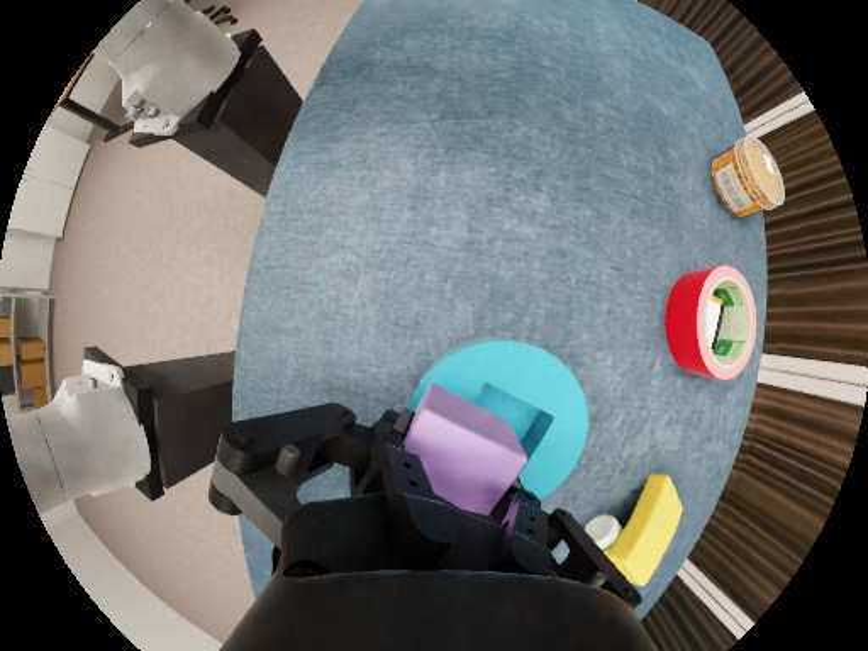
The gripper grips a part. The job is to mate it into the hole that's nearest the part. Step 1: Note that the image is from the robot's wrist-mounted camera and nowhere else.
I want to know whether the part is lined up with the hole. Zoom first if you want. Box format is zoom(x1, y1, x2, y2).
zoom(270, 290, 600, 620)
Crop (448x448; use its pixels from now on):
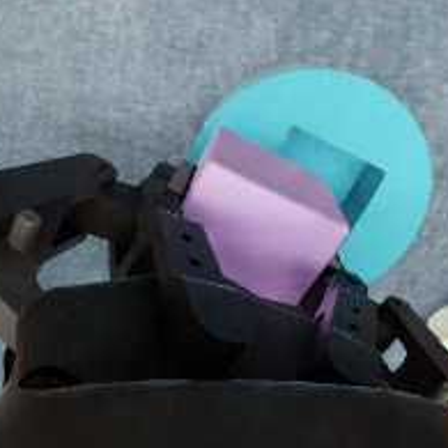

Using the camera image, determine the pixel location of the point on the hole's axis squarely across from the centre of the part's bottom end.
(319, 217)

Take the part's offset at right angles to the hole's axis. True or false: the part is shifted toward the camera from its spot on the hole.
True

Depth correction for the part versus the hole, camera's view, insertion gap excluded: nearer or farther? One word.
farther

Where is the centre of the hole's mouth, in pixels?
(312, 199)

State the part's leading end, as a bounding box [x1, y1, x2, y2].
[164, 123, 323, 270]

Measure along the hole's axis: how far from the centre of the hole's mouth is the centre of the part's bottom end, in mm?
Can't tell exactly from this far: probably 18 to 40 mm. A closer look would help.

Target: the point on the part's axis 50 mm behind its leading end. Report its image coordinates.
(241, 262)

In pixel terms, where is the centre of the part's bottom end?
(242, 202)

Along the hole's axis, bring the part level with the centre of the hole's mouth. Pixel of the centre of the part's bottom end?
(243, 185)
